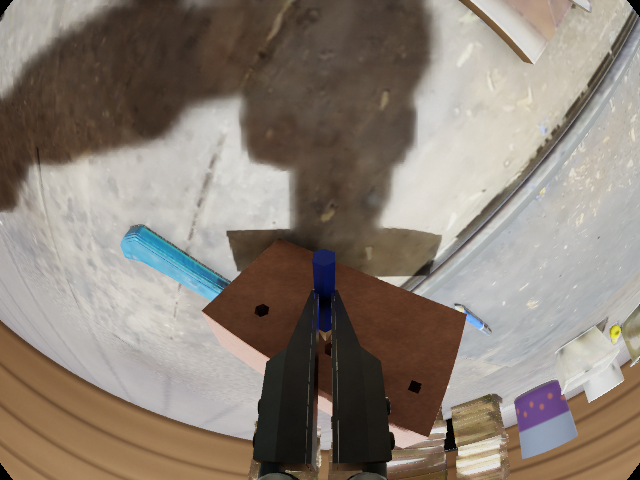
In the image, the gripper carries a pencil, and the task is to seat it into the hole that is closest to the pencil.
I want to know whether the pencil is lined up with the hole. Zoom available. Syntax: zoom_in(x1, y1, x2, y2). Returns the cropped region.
zoom_in(270, 300, 370, 400)
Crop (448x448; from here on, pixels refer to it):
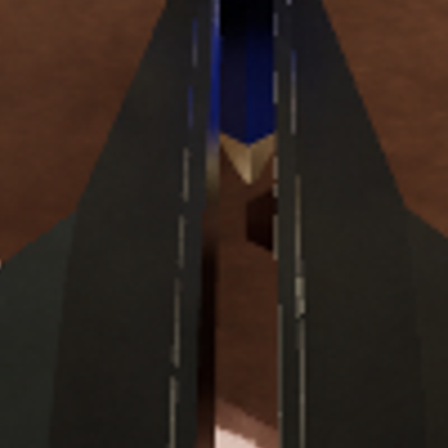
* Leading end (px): [250, 179]
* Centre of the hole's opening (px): [280, 220]
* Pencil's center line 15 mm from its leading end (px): [248, 100]
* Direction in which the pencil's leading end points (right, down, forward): [0.03, 0.77, 0.64]
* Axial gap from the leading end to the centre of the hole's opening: 1.38 cm
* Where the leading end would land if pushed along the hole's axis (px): [248, 235]
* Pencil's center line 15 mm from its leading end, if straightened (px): [252, 103]
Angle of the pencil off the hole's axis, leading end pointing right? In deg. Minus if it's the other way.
2
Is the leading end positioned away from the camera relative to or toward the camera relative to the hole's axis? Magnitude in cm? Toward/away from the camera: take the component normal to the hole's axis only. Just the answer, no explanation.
0.22 cm toward
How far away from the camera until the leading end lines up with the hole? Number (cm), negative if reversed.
0.22
